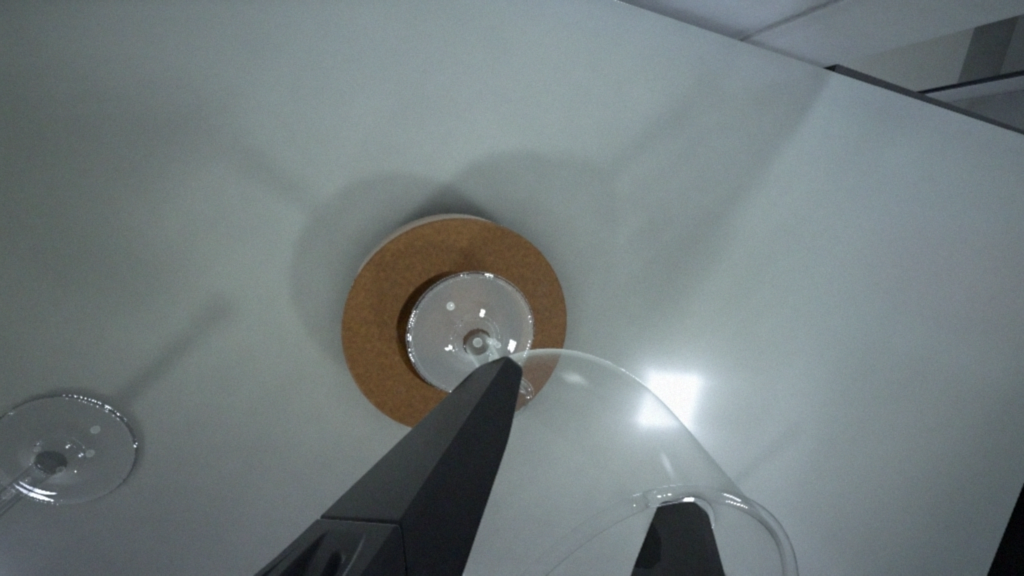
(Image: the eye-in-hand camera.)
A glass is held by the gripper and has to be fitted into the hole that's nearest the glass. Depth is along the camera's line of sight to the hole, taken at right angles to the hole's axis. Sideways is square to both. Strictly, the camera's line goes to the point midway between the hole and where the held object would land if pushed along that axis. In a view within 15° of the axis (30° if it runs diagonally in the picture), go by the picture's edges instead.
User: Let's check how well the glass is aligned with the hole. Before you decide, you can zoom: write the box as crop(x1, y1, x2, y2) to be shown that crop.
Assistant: crop(210, 46, 740, 576)
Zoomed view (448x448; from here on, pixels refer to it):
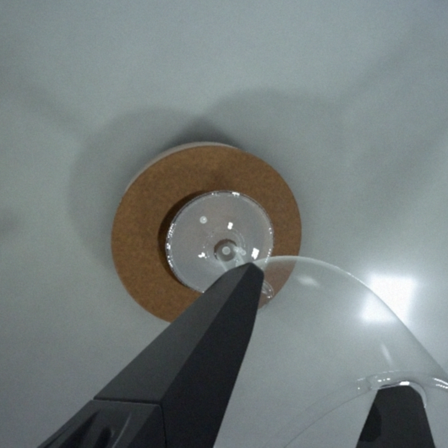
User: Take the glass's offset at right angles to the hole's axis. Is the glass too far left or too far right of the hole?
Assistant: right
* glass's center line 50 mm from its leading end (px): (243, 284)
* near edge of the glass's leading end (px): (198, 195)
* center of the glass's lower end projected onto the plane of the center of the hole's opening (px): (216, 234)
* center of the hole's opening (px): (212, 241)
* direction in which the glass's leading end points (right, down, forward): [-0.26, -0.22, 0.94]
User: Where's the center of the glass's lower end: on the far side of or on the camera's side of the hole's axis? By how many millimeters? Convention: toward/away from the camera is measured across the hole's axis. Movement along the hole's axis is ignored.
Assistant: camera's side, 3 mm
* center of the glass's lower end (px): (221, 243)
